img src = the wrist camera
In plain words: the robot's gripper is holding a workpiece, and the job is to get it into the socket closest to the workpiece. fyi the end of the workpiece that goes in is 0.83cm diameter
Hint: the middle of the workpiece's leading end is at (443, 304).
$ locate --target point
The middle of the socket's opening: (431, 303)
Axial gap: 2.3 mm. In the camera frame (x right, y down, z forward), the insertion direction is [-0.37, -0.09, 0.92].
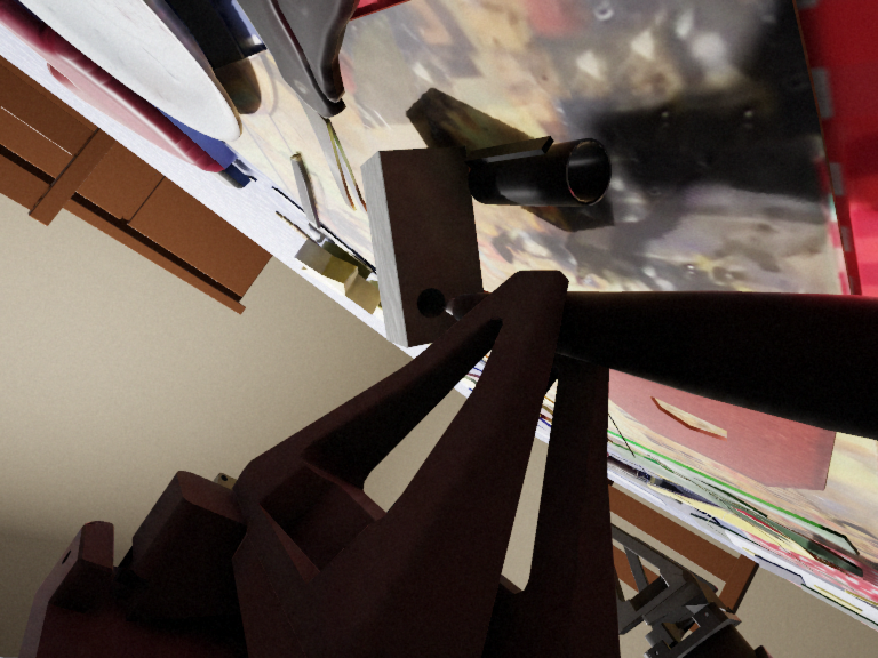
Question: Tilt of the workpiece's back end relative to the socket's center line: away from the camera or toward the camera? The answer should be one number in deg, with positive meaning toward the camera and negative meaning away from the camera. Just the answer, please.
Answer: -7
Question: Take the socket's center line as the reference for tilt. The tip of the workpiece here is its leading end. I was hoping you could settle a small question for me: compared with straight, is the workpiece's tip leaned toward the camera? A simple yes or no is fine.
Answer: Yes
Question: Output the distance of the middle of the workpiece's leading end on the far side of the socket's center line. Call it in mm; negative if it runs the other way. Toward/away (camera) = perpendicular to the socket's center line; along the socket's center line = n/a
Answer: +3.0
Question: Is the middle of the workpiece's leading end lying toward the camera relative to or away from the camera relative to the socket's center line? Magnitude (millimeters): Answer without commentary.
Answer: 3.0 mm away
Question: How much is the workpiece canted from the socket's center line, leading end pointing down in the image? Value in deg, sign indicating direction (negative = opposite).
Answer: -1
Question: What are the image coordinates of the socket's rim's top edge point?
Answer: (433, 288)
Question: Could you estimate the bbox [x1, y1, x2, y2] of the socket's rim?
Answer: [417, 288, 445, 318]
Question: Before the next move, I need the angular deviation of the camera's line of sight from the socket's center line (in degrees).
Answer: 21
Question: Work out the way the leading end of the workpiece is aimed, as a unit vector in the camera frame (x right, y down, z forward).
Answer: [-0.49, -0.11, 0.87]
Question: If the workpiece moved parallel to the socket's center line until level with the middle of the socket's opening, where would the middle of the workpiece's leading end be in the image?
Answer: (440, 304)
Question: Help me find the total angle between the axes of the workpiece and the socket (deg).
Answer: 7
